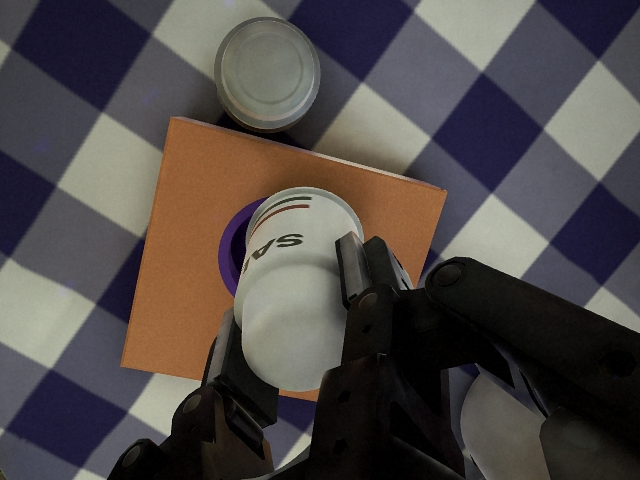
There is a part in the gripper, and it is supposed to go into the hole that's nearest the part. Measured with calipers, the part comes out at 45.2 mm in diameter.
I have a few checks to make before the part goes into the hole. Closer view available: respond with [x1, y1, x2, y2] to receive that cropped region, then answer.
[110, 90, 490, 470]
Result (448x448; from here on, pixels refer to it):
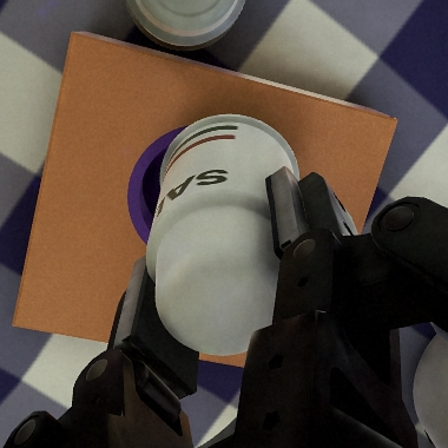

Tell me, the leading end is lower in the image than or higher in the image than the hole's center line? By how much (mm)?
12.2 mm higher

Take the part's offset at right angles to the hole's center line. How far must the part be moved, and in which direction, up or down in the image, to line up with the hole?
12.2 mm down

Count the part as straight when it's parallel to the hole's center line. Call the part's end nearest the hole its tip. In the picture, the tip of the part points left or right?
right

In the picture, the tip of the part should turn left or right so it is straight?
left

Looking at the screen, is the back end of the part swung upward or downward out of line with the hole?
downward

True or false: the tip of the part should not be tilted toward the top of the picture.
True

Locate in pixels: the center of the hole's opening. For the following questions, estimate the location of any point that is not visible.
(203, 198)

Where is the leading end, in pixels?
(230, 179)

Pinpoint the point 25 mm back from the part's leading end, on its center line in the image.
(227, 213)

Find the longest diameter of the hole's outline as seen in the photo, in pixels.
127

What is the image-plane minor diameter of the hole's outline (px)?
121

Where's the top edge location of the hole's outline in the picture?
(202, 135)

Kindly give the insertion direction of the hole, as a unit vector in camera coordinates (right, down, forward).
[-0.12, -0.24, 0.96]

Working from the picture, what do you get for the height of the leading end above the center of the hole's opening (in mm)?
20.7

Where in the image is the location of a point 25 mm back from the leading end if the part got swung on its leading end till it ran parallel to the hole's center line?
(237, 200)

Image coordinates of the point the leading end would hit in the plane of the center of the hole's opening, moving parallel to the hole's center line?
(224, 165)
